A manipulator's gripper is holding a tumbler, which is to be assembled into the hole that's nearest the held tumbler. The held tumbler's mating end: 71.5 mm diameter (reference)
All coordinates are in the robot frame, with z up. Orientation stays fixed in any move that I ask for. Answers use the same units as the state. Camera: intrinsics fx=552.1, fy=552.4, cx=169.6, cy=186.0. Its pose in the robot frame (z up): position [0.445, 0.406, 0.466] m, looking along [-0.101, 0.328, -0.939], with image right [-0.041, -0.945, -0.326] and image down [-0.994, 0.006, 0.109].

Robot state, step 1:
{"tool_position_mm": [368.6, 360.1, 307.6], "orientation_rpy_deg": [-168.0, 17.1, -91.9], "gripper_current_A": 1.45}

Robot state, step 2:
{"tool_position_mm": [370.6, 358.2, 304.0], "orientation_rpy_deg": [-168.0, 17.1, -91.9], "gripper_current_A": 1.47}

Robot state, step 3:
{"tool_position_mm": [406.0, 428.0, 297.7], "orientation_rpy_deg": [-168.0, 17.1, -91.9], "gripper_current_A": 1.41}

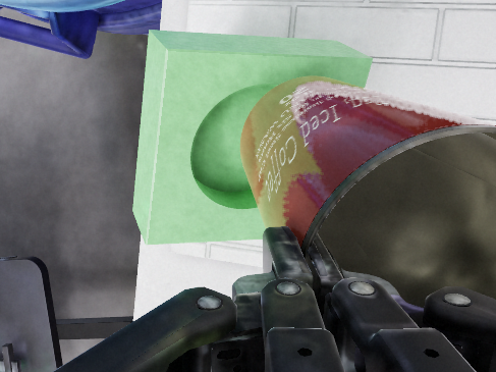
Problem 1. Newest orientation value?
[-168.0, 17.1, -91.9]
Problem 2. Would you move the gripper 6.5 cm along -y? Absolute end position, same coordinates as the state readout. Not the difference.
[406.0, 363.0, 297.7]
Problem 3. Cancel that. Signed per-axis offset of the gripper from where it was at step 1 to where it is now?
[37.4, 67.9, -9.9]
